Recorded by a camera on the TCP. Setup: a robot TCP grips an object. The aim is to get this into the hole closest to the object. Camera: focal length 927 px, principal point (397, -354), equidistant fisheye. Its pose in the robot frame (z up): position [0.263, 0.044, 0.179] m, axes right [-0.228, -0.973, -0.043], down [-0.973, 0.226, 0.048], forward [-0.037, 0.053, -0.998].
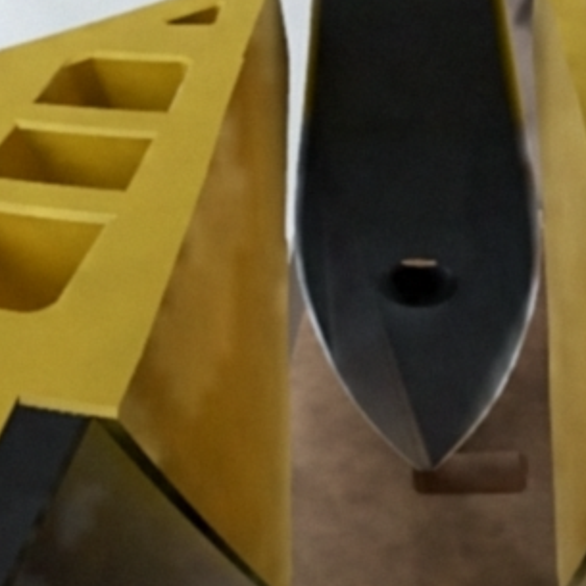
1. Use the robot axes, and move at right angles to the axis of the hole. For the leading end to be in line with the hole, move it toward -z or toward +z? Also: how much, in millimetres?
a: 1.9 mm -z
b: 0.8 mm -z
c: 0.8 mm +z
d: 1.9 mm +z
b

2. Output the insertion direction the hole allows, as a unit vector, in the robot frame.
[-0.98, 0.19, 0.00]

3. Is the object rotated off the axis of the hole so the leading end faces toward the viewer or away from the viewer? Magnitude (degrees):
away, 6.9 deg

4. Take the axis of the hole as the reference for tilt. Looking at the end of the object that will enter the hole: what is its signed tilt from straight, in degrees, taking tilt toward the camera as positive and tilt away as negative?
-6.9°

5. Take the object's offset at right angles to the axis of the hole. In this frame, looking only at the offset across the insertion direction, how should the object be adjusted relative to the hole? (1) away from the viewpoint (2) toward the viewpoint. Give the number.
1

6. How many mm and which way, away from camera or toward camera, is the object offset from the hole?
0.7 mm toward the camera.

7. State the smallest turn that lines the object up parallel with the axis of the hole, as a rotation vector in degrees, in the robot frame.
[1, 7, 0]

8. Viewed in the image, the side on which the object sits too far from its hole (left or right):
Left
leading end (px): (426, 460)
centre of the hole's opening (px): (470, 473)
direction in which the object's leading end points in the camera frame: [0.04, 0.99, 0.17]
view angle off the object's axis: 30.1 deg
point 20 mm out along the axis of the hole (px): (470, 402)
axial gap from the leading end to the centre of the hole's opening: 5.1 mm
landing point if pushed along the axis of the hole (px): (427, 477)
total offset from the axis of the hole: 6.9 mm
